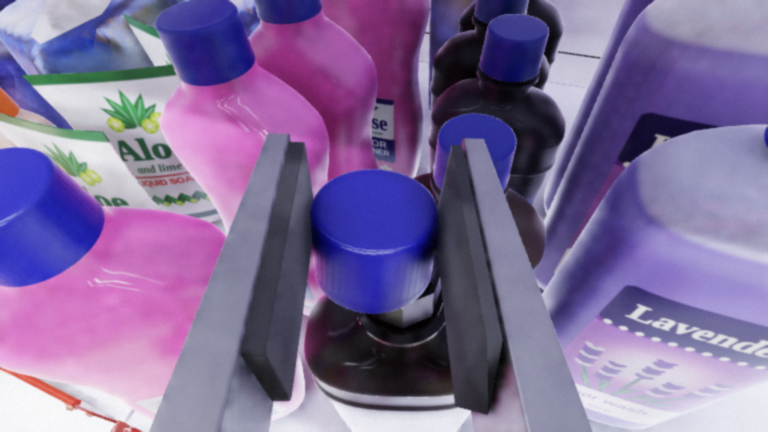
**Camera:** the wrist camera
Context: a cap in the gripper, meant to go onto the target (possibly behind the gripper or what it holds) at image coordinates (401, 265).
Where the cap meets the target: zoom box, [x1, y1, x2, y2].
[270, 180, 500, 410]
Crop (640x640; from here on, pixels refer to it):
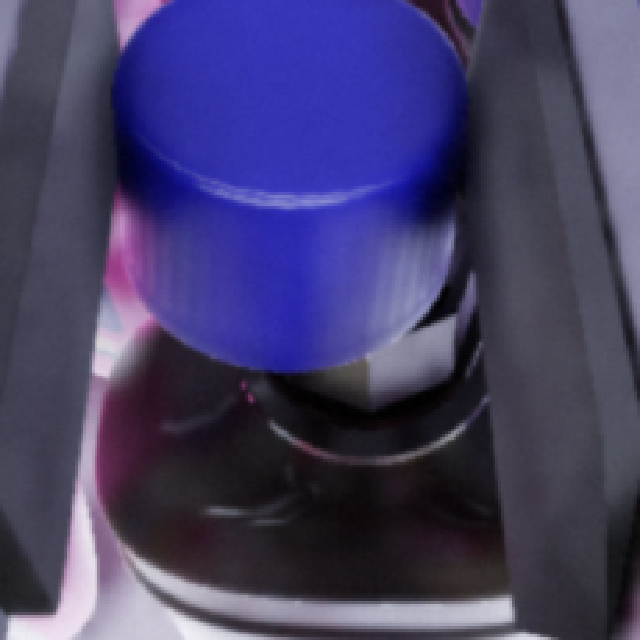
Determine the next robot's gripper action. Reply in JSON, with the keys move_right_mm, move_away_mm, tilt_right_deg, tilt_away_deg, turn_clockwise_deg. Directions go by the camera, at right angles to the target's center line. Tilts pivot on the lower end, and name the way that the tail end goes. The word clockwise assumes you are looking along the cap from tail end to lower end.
{"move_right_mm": 7.2, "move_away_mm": 5.2, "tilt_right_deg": -5, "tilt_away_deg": -8, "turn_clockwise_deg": 0}
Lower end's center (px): (287, 232)
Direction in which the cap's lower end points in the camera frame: [-0.04, 0.73, 0.68]
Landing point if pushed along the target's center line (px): (294, 290)
